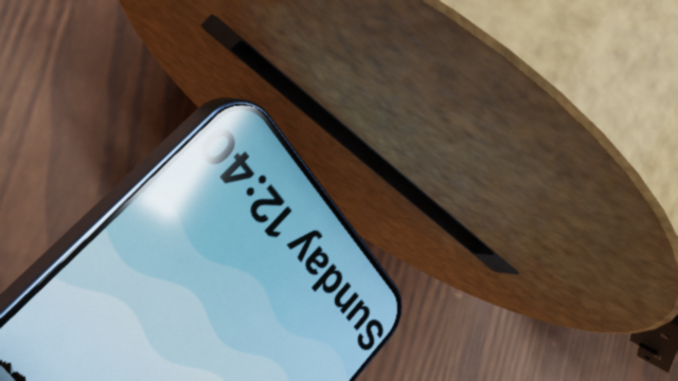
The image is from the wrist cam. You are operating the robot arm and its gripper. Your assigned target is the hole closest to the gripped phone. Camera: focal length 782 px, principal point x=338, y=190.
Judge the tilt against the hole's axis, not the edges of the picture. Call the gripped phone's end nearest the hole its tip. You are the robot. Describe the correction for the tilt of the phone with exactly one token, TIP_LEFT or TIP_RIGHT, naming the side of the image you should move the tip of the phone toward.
TIP_LEFT
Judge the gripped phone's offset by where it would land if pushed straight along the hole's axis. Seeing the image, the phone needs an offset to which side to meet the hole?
The right
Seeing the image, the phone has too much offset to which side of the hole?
The left
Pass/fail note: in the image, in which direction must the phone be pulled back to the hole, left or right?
Right
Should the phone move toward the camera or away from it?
toward
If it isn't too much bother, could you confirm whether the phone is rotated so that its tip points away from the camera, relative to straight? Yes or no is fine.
Yes
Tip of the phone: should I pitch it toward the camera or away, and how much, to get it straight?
Toward, 4°
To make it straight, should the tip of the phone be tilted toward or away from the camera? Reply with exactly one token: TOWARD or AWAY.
TOWARD
